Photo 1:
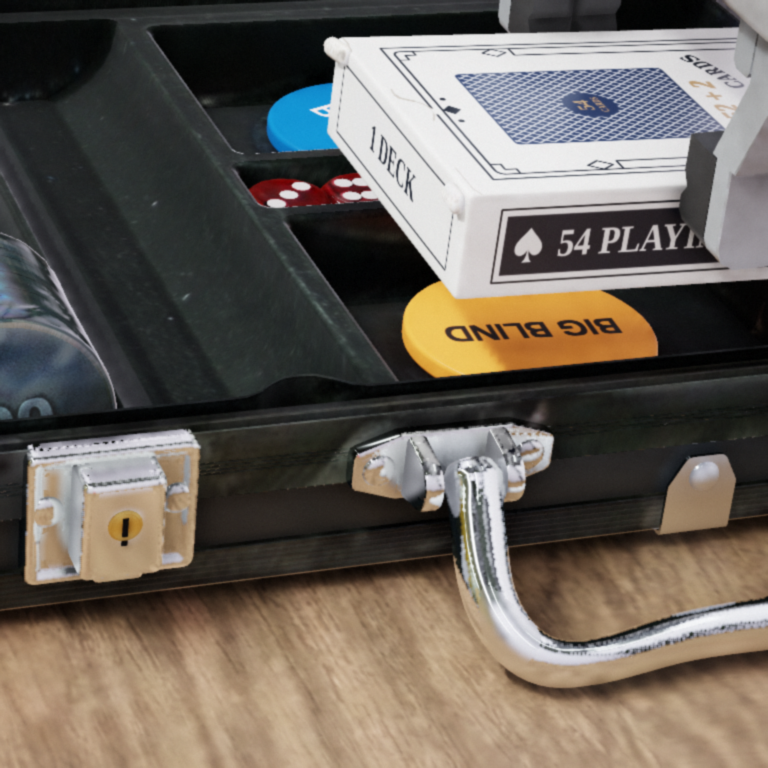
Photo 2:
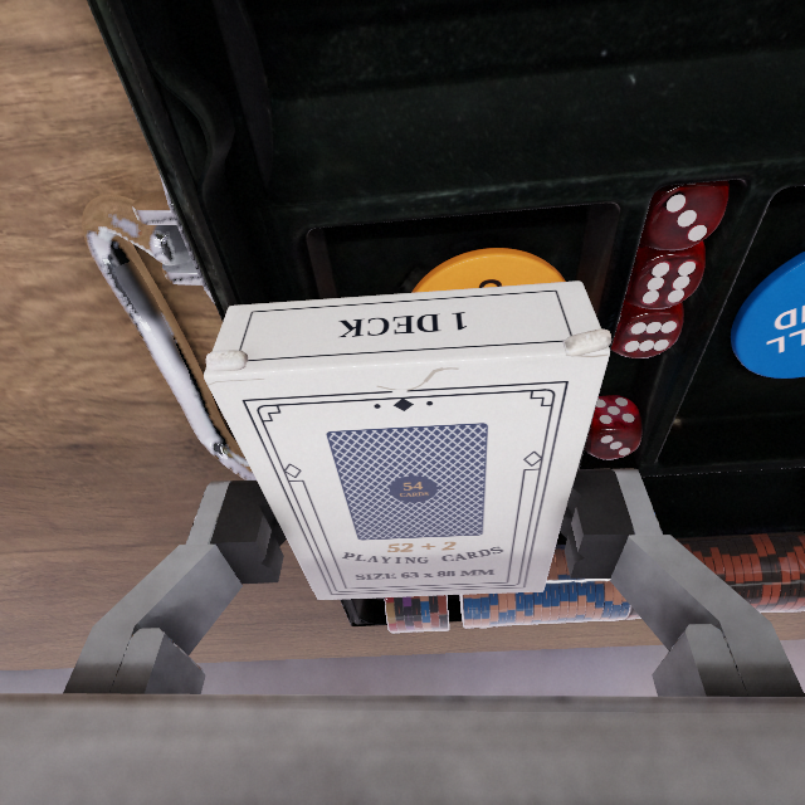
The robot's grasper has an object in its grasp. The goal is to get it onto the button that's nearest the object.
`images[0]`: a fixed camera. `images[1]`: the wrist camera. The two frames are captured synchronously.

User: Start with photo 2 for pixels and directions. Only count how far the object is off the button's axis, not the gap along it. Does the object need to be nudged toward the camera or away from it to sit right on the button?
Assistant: Toward it
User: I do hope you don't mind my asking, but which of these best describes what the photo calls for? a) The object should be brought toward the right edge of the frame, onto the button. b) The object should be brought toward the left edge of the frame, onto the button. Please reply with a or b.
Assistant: a
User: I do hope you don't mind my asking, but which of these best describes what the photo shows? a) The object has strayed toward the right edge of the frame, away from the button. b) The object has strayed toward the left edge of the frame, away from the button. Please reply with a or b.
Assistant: b
